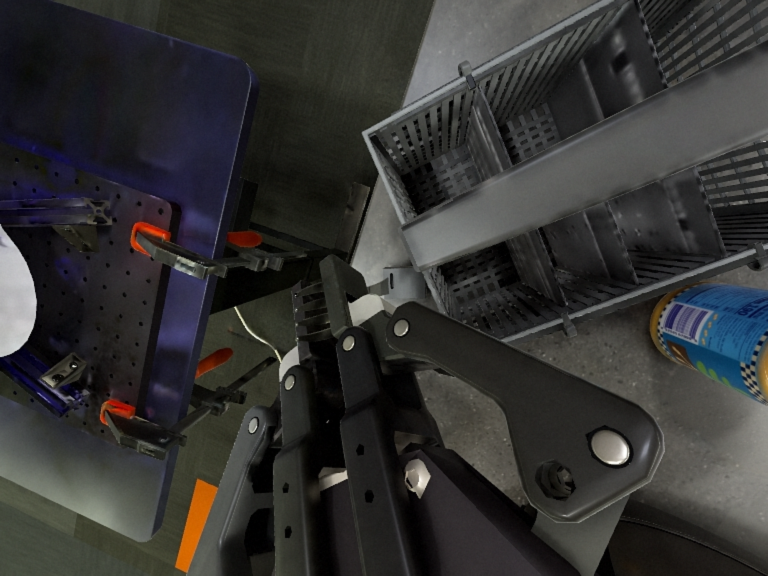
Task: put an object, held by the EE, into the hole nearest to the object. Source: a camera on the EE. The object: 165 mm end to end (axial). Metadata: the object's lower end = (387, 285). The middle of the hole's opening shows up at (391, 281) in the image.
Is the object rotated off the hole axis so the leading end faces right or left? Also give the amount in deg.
Right, 1°
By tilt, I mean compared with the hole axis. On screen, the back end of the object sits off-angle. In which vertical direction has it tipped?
Up
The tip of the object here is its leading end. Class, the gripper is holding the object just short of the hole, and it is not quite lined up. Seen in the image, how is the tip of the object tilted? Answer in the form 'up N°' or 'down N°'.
down 5°
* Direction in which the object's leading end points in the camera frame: [0.18, -0.06, 0.98]
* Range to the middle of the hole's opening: 28.8 cm
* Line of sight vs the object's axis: 10°
